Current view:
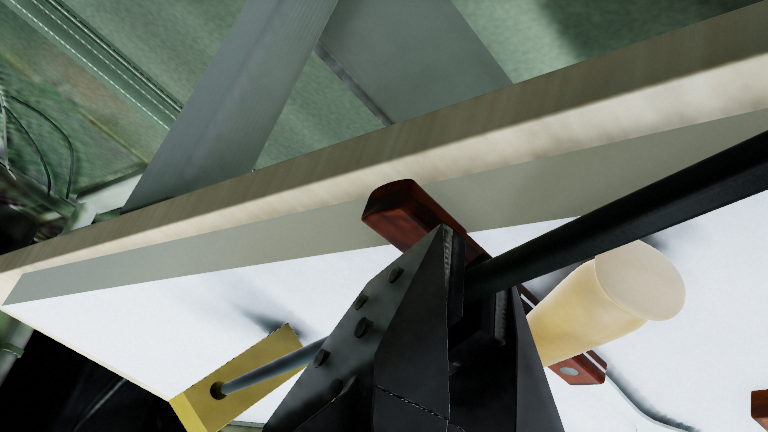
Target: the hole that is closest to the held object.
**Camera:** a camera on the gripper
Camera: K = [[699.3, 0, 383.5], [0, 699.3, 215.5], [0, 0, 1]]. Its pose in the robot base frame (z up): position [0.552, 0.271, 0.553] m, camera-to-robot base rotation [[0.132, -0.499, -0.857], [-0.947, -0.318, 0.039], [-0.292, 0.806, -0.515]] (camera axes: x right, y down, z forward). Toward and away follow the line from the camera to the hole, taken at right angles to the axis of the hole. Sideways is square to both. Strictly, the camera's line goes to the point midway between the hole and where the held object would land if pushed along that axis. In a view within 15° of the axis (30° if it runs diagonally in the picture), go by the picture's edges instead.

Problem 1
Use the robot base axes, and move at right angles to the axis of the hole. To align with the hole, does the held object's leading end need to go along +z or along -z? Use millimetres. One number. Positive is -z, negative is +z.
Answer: 2
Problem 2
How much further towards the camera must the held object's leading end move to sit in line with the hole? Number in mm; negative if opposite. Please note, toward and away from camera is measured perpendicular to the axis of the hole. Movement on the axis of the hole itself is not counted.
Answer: -2
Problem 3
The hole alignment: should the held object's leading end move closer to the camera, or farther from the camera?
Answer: Farther
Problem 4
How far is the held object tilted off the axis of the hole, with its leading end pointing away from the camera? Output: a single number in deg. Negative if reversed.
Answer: -4
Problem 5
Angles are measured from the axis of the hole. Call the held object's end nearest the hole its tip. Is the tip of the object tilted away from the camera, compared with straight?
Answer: No
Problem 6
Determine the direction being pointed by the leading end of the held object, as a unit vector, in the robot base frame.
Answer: [-0.91, 0.42, 0.03]
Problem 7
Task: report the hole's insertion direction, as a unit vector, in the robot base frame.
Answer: [-0.93, 0.36, 0.00]
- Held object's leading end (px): (225, 389)
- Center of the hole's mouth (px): (219, 390)
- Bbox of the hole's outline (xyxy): [209, 381, 228, 399]
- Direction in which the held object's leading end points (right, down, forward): [-0.53, 0.34, 0.78]
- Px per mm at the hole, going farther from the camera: 2.8
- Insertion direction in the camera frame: [-0.47, 0.35, 0.81]
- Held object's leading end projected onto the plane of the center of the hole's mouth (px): (214, 395)
